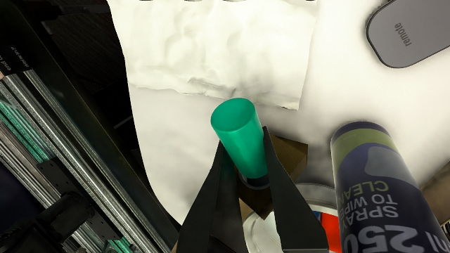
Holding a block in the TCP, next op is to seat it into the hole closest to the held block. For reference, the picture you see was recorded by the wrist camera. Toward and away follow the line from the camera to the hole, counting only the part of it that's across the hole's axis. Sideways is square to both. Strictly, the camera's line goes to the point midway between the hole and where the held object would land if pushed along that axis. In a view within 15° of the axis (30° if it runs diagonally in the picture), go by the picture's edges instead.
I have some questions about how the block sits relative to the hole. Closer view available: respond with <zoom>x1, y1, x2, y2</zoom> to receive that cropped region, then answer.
<zoom>190, 100, 300, 210</zoom>
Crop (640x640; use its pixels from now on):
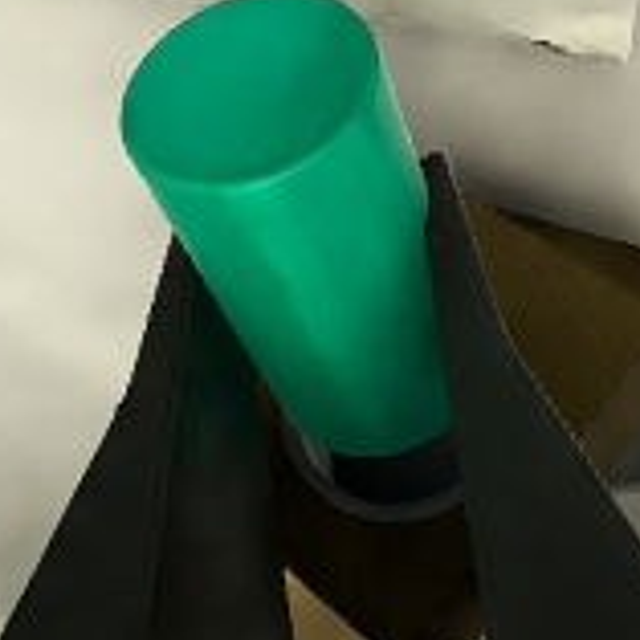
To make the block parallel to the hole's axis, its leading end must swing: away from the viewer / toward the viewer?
Away
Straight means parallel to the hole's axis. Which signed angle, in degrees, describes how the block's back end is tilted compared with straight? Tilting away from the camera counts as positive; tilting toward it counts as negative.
+7°
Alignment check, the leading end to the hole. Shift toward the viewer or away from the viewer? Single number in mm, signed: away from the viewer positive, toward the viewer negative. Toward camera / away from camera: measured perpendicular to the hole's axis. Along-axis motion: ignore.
0
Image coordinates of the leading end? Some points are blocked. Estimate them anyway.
(377, 363)
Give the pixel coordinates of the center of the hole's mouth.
(395, 404)
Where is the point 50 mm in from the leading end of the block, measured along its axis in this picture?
(269, 139)
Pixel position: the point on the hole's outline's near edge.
(441, 493)
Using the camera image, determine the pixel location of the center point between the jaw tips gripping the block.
(328, 201)
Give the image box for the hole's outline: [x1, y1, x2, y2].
[297, 313, 497, 503]
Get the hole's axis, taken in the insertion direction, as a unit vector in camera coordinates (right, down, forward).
[0.32, 0.53, 0.78]
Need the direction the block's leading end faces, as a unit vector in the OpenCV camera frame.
[0.34, 0.62, 0.70]
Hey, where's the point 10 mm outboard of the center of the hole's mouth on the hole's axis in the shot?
(381, 378)
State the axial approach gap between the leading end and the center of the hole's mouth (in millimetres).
15 mm
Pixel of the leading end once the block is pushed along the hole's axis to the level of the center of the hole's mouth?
(397, 402)
